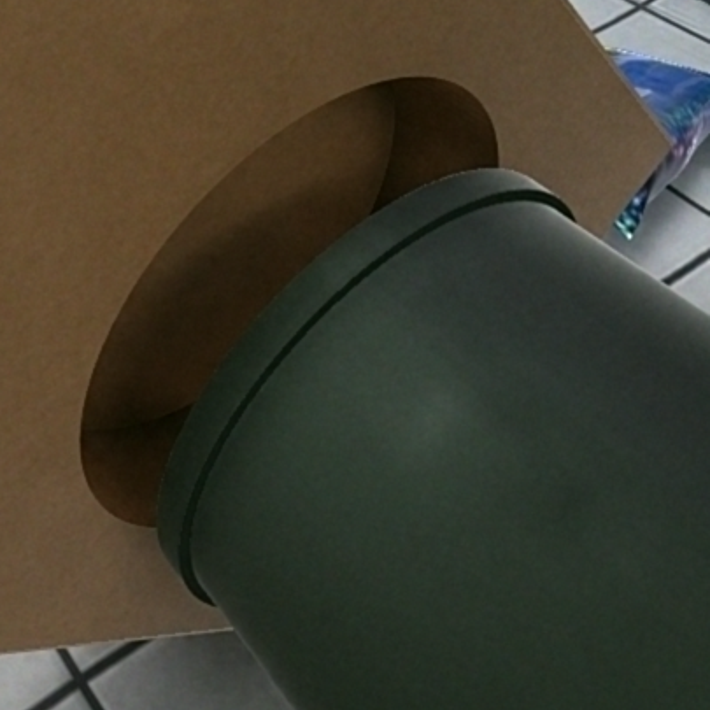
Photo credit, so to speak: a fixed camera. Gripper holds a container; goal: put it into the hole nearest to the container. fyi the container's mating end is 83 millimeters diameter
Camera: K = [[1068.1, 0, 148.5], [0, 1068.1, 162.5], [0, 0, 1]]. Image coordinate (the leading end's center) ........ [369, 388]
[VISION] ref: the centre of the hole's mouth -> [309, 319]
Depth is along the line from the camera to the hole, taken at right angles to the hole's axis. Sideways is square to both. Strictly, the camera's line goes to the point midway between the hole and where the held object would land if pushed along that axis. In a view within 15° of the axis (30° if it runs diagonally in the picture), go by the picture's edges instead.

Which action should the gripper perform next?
Move the container 2 mm up in the image and 12 mm closer to the camera. Then push it straight in.
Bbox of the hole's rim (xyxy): [81, 77, 498, 527]
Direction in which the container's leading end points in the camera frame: [-0.56, -0.52, 0.64]
